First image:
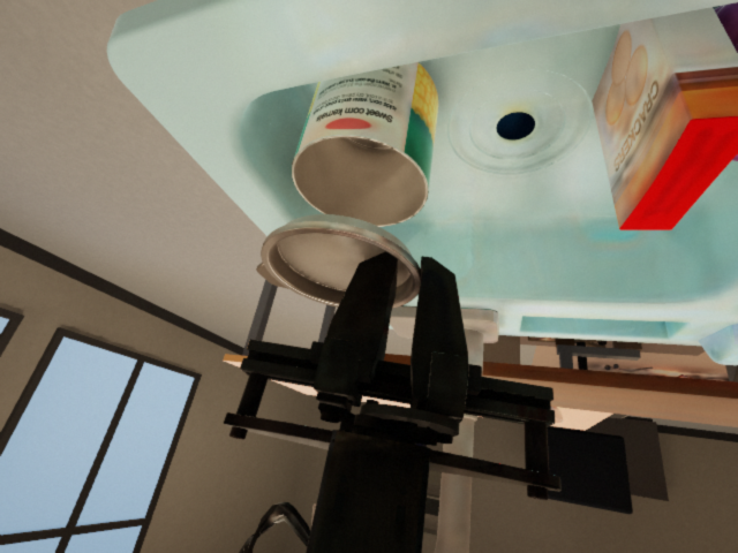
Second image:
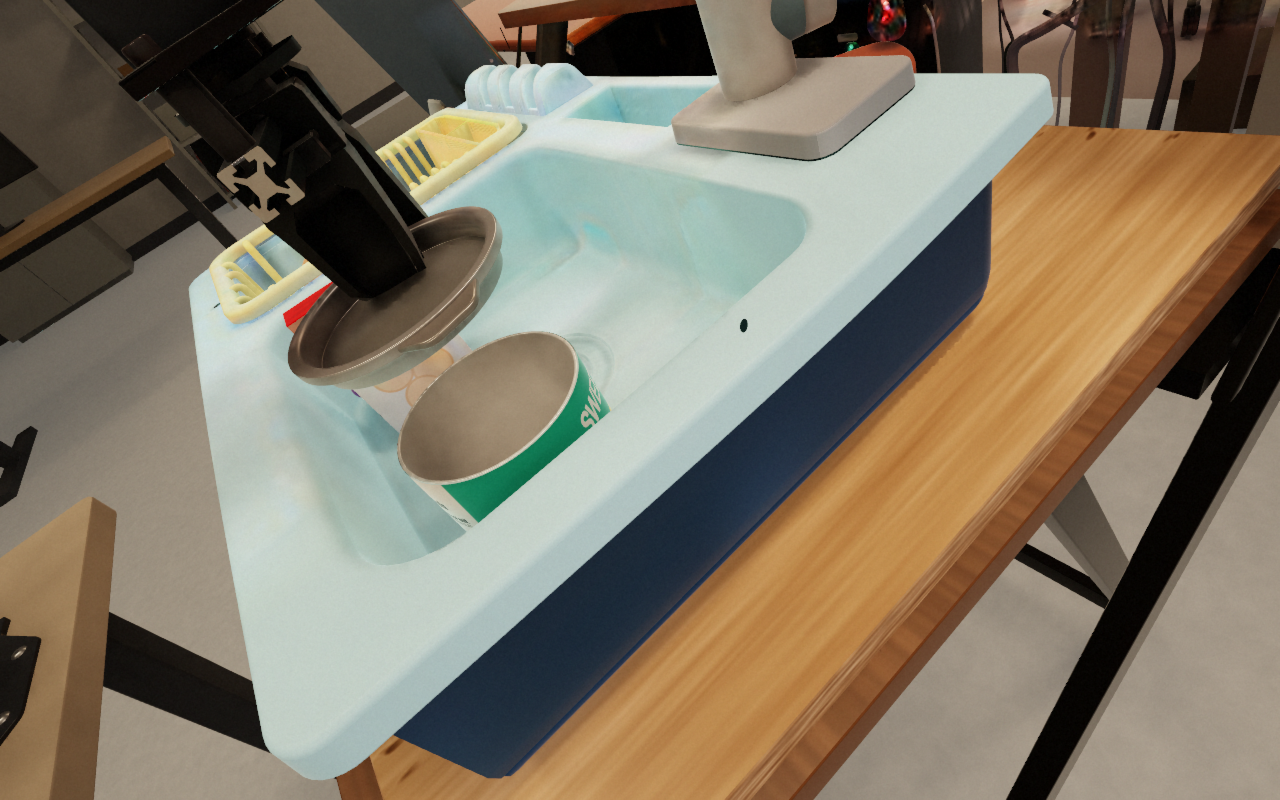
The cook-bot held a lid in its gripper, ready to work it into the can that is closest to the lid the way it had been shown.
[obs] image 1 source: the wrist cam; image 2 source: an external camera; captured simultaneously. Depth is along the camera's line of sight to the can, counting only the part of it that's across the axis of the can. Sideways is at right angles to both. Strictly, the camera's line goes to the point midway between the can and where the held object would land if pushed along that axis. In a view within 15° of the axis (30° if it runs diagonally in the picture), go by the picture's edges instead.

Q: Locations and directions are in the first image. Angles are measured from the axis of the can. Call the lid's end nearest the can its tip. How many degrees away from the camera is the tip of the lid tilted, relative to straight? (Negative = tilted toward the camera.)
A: 3°
